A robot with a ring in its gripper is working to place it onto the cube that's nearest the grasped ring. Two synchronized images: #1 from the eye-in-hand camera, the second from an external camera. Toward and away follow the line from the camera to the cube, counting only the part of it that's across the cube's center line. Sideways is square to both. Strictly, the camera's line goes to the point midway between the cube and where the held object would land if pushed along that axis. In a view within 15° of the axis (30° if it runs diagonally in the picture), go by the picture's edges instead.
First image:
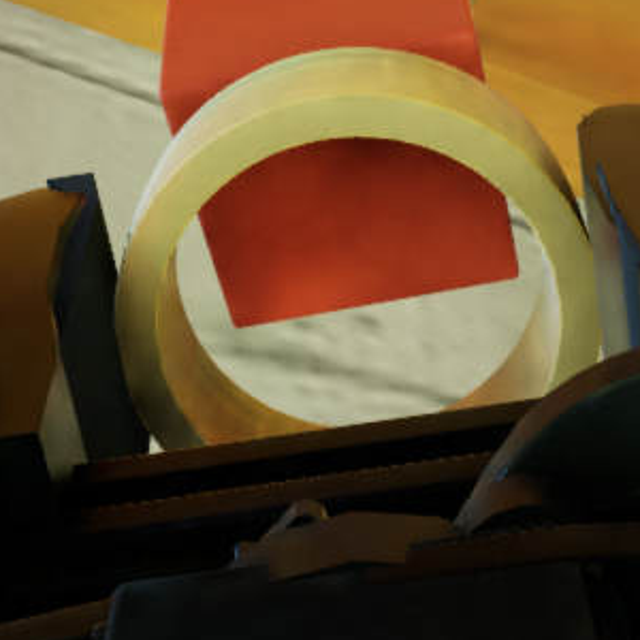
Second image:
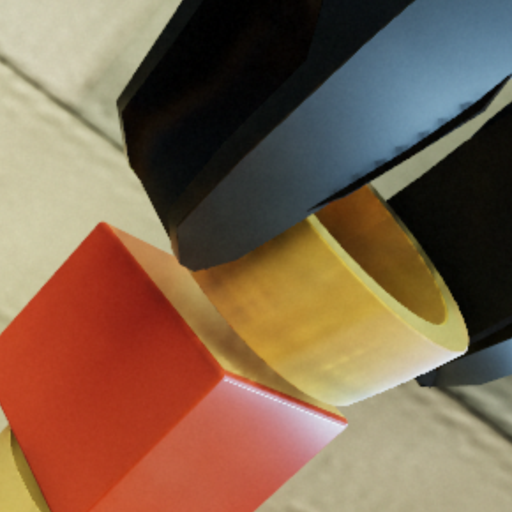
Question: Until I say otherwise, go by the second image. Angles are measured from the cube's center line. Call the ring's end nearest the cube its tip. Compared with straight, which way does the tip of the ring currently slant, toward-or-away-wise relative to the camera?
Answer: Away from the camera

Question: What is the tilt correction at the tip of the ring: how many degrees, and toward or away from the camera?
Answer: 10° toward the camera

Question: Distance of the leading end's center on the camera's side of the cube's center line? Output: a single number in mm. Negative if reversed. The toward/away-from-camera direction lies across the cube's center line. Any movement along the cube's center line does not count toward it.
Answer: -1.0

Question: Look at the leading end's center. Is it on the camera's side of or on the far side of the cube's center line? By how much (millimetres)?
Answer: 1.0 mm to the far side

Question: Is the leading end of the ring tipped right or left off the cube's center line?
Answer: left

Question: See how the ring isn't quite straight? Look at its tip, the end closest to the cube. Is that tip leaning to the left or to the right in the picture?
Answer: Left
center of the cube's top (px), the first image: [347, 191]
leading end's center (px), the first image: [359, 263]
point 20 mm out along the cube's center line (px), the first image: [355, 328]
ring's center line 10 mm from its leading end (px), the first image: [359, 306]
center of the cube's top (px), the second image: [220, 315]
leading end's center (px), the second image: [250, 261]
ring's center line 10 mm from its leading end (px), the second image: [314, 223]
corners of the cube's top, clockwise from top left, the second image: [99, 216], [217, 275], [354, 425], [224, 372]
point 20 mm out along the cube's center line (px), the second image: [325, 210]
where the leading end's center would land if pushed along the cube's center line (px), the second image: [209, 303]
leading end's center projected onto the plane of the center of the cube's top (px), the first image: [355, 210]

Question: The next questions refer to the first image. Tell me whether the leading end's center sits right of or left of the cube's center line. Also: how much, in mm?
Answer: 0.7 mm right

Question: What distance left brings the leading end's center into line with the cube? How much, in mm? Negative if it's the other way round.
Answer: 0.7

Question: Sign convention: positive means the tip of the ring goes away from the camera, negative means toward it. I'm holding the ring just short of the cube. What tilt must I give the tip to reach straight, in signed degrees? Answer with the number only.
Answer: -16

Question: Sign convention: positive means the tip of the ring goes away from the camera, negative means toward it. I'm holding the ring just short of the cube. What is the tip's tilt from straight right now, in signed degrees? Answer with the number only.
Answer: 16
